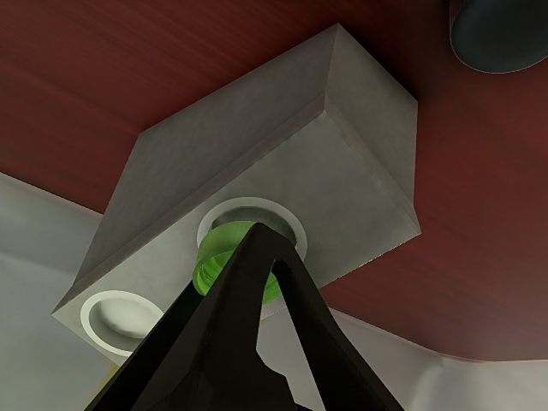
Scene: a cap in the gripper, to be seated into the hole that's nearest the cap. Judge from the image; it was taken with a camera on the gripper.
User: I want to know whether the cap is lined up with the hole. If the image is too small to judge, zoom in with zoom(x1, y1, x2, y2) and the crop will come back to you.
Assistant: zoom(150, 120, 360, 330)
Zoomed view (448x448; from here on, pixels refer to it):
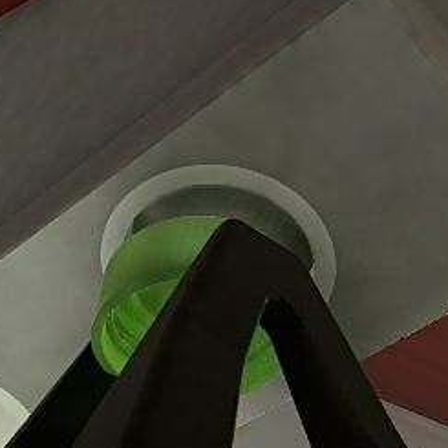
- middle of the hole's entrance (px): x=216, y=266
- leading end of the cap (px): x=198, y=279
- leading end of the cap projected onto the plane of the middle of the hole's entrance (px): x=203, y=264
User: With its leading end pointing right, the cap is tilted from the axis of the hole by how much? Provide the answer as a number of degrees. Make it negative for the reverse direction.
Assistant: -10
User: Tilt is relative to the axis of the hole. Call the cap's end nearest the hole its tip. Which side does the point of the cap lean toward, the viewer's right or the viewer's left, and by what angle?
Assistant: The viewer's left, 10°
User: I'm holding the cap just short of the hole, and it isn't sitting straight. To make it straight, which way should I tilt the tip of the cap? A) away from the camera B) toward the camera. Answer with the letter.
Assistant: A
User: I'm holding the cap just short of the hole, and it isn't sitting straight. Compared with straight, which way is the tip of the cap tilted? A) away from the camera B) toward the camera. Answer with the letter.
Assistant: B
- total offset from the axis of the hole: 2.2 mm
